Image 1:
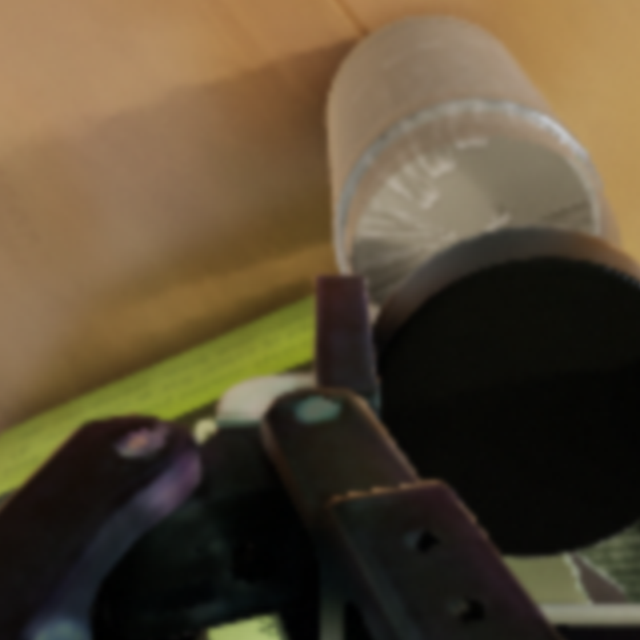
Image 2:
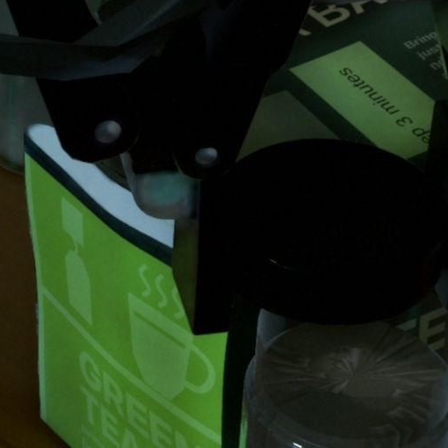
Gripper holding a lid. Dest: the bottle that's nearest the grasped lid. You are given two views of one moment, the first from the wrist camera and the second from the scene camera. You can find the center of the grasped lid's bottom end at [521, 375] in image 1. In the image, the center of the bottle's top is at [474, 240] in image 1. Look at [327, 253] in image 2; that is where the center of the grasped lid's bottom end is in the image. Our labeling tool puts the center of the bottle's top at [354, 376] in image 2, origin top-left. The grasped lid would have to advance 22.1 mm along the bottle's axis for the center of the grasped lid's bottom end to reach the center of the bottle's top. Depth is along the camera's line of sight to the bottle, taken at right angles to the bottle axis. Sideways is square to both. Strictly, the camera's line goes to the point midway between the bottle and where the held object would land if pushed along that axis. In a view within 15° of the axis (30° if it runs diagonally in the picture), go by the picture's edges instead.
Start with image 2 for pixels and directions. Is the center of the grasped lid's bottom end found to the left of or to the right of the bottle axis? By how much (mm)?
Left, 8 mm
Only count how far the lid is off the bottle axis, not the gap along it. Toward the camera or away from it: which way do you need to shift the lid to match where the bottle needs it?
Toward
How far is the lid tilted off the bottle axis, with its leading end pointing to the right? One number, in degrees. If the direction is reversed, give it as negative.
-0.1
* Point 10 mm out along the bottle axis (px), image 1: [483, 264]
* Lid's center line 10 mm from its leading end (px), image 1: [534, 410]
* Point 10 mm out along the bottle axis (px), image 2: [358, 337]
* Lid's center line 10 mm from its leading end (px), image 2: [331, 211]
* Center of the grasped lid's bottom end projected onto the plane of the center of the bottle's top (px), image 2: [318, 339]
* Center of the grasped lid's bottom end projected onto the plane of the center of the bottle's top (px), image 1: [497, 310]
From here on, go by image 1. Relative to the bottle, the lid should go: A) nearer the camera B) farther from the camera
A
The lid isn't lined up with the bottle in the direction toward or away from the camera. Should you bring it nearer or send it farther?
Nearer
